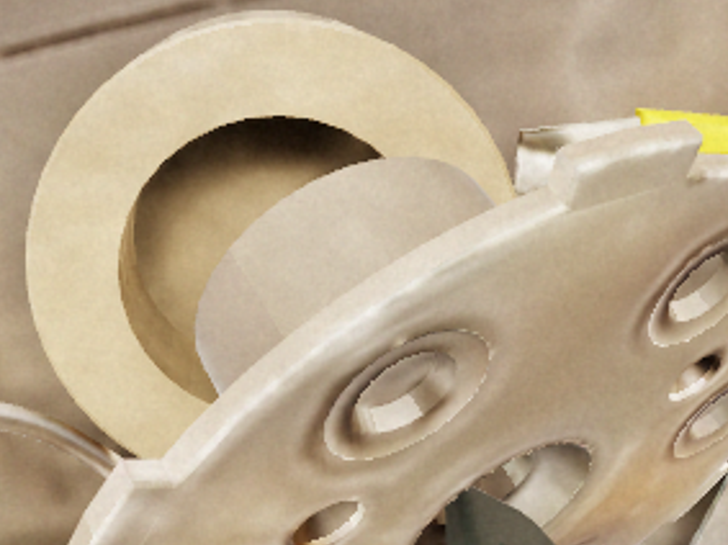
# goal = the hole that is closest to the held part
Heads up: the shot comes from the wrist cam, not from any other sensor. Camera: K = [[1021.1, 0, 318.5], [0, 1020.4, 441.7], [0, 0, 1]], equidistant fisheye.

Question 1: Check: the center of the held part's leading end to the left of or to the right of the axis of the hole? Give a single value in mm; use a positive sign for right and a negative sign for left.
10
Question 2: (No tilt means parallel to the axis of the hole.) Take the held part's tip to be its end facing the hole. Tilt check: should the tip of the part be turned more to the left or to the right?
right
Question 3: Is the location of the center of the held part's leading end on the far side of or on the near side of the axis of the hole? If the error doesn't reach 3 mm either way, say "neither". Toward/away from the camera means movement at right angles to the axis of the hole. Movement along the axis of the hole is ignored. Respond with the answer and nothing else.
neither
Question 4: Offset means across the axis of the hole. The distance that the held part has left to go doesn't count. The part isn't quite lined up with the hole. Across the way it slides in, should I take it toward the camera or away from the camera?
away
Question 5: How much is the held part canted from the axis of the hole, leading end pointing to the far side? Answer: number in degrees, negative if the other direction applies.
-34
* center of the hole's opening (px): (276, 272)
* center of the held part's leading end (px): (347, 285)
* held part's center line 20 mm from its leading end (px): (415, 384)
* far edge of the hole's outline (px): (308, 413)
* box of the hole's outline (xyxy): [118, 116, 432, 416]
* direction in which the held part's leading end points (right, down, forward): [-0.44, -0.75, 0.49]
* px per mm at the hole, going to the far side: 5.8
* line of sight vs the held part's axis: 54 deg
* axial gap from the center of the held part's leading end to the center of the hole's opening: 21 mm
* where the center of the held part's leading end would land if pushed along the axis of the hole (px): (335, 248)
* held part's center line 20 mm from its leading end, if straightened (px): (362, 331)
